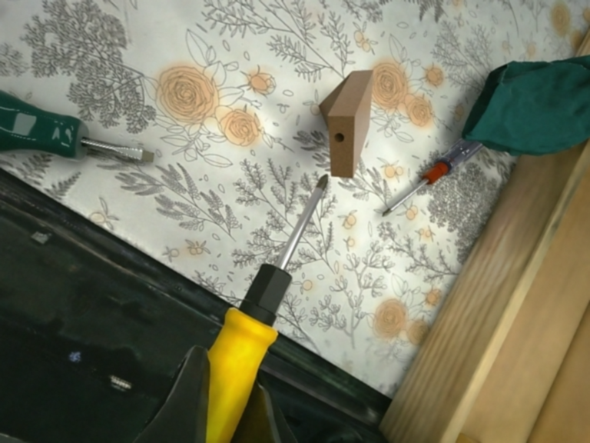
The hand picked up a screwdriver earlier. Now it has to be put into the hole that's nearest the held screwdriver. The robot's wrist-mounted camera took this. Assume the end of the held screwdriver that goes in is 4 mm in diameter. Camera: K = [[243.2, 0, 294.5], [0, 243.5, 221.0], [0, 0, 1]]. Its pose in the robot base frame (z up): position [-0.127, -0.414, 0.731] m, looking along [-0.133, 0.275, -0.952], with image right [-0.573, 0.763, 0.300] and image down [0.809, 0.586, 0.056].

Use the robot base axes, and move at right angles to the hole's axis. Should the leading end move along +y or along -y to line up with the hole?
-y
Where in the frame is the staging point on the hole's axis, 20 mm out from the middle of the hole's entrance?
[329, 160]
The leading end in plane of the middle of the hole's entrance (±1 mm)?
No
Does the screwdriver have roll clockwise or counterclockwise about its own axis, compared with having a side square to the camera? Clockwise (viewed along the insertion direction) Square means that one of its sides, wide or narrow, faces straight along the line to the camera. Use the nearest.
Counterclockwise
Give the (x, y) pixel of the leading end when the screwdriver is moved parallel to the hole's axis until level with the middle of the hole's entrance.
[341, 139]
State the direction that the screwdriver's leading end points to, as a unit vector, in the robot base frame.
[-0.96, -0.06, -0.27]
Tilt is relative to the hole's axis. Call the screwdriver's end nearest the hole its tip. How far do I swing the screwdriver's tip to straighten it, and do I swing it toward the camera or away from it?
16°, away from the camera
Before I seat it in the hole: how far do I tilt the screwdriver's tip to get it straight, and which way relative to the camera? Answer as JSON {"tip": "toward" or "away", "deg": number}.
{"tip": "away", "deg": 16}
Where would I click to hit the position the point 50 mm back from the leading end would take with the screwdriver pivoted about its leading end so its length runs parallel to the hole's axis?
[284, 274]
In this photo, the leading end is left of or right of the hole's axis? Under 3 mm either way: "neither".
neither
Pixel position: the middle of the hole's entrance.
[339, 137]
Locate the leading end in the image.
[326, 174]
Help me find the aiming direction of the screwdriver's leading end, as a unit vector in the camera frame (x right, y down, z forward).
[0.43, -0.83, 0.37]
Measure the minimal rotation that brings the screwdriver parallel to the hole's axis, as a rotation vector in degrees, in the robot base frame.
[2, -16, -3]
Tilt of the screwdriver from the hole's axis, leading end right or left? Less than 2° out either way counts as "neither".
Right
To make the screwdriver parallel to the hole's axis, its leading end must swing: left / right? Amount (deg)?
Left, 3°
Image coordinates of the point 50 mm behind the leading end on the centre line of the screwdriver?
[273, 281]
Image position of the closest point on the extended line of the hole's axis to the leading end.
[323, 172]
